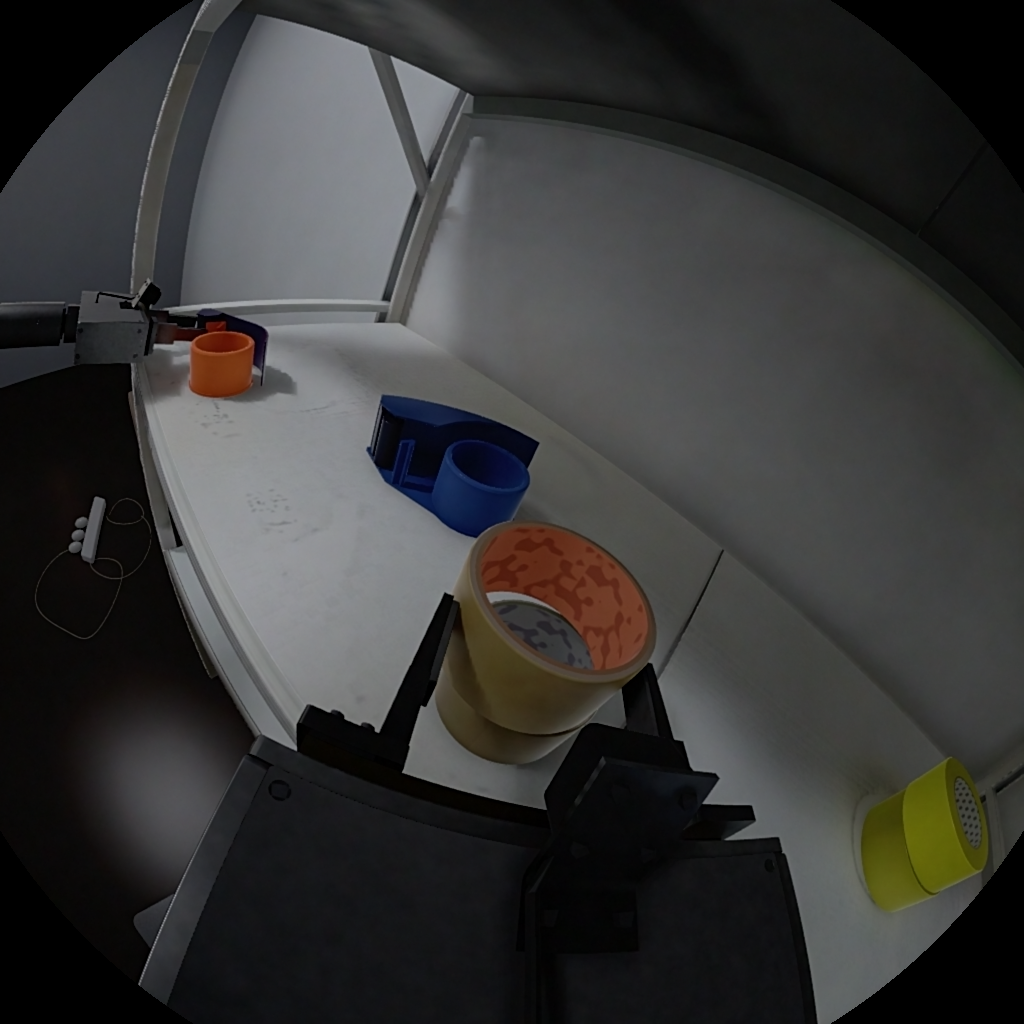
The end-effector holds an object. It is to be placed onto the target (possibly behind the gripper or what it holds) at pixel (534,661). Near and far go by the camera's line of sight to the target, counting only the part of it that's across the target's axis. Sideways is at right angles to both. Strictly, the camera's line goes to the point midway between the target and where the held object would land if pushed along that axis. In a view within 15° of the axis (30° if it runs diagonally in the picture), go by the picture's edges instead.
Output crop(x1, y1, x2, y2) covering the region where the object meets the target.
crop(300, 510, 690, 900)
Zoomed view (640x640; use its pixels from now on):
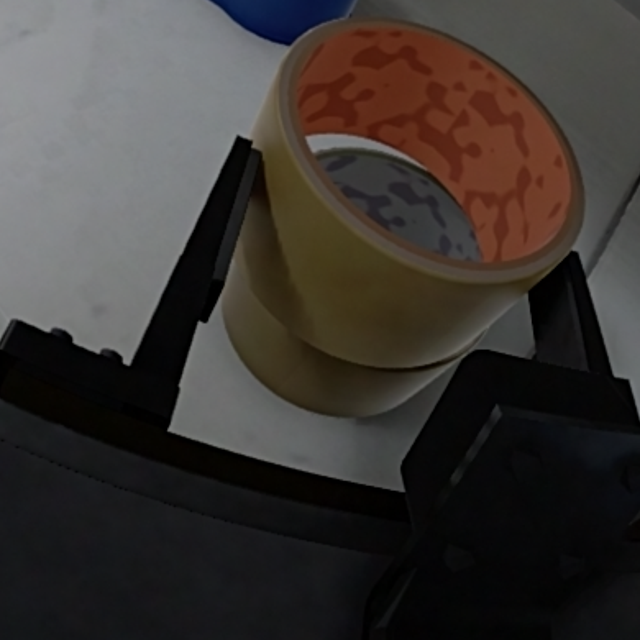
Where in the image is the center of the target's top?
(384, 248)
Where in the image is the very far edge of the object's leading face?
(427, 157)
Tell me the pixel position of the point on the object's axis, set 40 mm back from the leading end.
(430, 148)
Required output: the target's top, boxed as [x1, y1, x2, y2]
[254, 145, 501, 372]
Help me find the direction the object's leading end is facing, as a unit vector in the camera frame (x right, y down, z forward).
[-0.37, 0.75, 0.54]
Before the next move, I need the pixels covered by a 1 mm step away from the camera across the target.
2.4
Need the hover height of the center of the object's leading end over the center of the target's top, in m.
0.0145 m
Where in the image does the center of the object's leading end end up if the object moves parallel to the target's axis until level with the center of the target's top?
(351, 257)
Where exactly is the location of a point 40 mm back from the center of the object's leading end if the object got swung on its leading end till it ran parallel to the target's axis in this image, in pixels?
(428, 150)
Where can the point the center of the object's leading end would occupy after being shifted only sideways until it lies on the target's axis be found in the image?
(403, 225)
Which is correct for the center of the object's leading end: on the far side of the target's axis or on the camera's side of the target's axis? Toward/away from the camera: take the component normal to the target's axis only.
camera's side
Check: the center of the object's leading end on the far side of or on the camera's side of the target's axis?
camera's side
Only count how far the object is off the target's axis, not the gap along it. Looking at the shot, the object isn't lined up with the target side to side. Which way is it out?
Left
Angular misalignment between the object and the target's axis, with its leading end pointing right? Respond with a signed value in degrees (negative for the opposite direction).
0
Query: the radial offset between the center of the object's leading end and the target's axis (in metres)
0.0126 m
